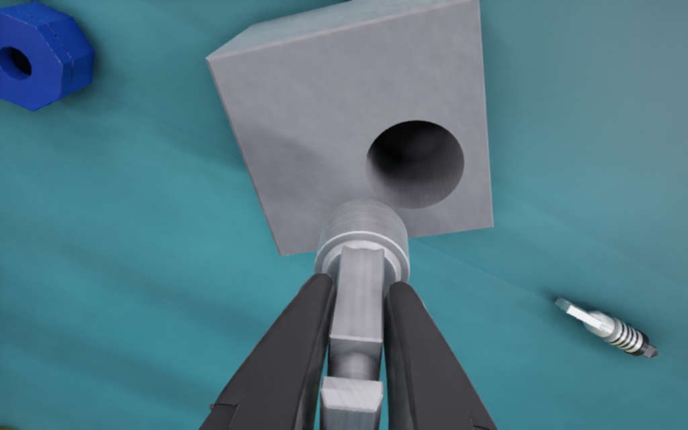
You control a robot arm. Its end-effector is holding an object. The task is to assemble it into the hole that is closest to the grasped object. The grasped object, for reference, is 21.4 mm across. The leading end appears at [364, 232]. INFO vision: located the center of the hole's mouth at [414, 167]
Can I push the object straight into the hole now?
Not yet. Swing the object's tail end 2 deg away from the camera, pivoting on its leading end. Shift the object 13.3 mm right and 8.8 mm toward the camera. Then guide it straight in.

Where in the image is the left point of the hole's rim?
[365, 168]

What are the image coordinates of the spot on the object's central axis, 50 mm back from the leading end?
[351, 402]

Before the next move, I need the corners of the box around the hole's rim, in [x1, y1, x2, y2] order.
[365, 120, 463, 208]

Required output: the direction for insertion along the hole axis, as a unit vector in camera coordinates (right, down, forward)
[0.08, -0.53, 0.84]

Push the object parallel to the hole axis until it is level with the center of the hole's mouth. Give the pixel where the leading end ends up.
[367, 195]

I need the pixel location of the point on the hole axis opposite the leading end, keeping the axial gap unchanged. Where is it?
[418, 201]
